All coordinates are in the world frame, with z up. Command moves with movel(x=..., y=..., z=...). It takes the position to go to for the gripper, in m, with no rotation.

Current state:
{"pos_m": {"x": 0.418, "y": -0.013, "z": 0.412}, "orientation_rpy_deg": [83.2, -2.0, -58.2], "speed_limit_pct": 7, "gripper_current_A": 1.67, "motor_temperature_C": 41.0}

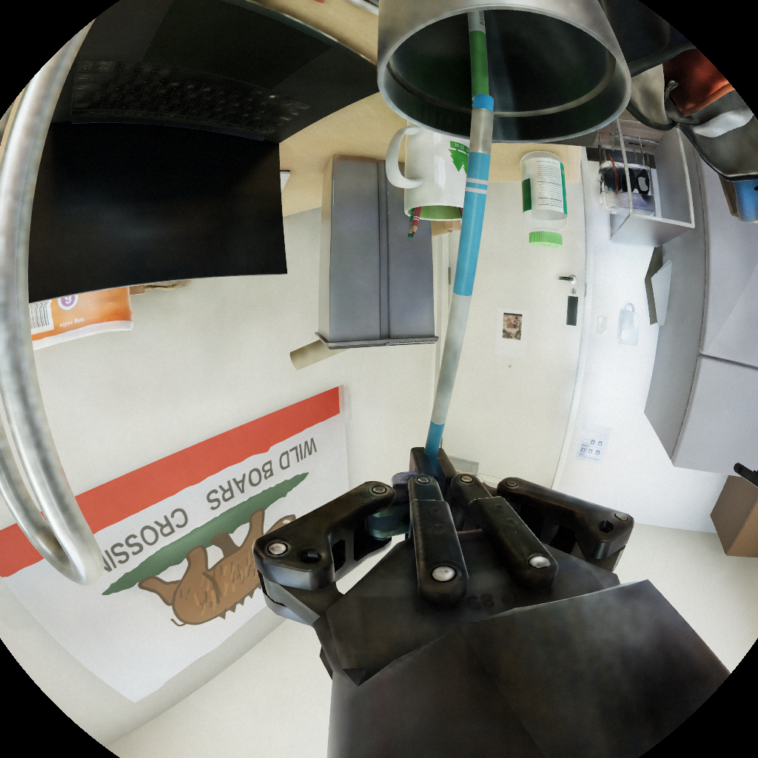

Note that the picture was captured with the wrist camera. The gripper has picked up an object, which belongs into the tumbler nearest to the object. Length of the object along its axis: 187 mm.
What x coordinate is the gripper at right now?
0.418
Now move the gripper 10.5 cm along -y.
movel(x=0.418, y=-0.118, z=0.412)
